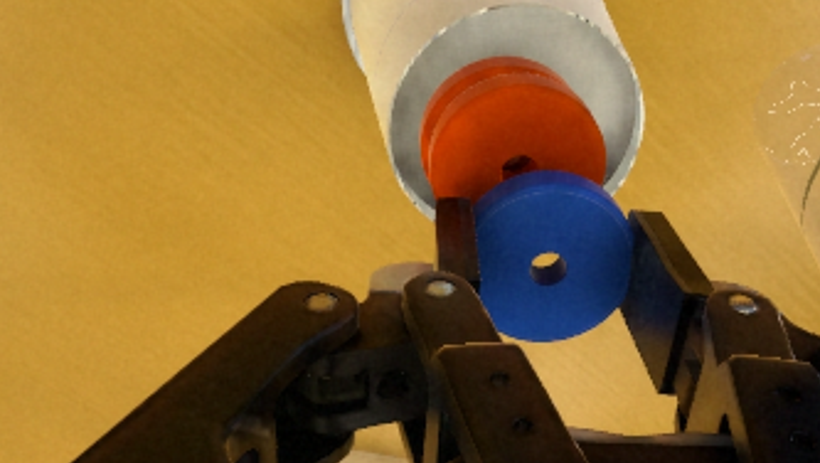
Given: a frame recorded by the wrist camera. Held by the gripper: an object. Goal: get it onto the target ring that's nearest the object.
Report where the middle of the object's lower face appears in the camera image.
(541, 248)

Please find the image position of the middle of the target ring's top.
(519, 173)

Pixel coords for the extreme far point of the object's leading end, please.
(564, 316)

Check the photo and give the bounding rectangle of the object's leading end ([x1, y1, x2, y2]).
[455, 167, 627, 321]

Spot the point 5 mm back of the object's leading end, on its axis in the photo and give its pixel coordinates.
(545, 258)

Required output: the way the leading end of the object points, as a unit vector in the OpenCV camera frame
[-0.03, -0.45, 0.89]

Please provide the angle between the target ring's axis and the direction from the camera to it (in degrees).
28

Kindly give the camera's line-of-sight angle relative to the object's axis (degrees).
28

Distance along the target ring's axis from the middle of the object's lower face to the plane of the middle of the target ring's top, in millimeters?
3.1 mm

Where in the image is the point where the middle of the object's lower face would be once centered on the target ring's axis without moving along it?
(521, 179)

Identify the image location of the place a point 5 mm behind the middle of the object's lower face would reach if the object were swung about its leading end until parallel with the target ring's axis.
(545, 260)

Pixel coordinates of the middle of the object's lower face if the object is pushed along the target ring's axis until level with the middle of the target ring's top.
(539, 240)

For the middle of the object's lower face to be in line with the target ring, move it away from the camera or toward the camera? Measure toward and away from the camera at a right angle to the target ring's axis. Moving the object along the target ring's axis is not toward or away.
toward

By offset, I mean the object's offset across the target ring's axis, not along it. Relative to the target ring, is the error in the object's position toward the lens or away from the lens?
Away from the lens

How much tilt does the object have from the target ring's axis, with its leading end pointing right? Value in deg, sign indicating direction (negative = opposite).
1

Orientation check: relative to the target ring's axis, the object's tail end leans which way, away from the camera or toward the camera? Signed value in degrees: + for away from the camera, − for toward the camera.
-5
